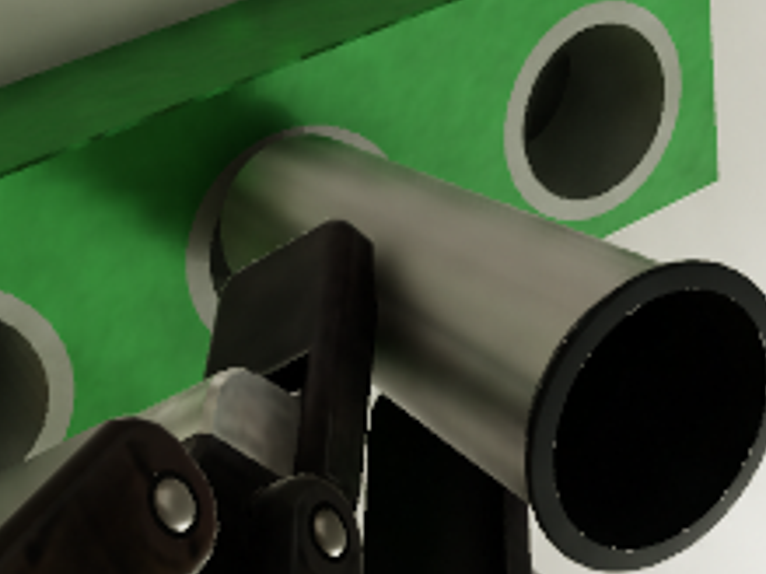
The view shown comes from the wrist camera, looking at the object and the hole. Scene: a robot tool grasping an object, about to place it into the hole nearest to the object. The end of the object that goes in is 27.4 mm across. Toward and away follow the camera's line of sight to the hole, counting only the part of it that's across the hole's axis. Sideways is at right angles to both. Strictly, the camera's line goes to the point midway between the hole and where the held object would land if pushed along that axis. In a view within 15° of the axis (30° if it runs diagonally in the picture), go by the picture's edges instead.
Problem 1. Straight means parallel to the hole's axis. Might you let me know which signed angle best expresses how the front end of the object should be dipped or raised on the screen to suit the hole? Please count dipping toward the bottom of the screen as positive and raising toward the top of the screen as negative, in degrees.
-3°
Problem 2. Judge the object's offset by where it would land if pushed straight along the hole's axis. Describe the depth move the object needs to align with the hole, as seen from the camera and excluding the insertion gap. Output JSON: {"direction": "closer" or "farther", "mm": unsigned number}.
{"direction": "farther", "mm": 7}
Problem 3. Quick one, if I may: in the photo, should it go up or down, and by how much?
Down, 3 mm
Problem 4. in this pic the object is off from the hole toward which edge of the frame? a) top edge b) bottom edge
a
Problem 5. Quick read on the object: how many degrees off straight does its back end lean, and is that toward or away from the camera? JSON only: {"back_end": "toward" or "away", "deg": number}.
{"back_end": "toward", "deg": 4}
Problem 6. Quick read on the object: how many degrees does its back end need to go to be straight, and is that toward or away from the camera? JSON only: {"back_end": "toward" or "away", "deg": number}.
{"back_end": "away", "deg": 4}
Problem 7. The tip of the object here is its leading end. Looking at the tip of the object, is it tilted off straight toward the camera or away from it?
Away
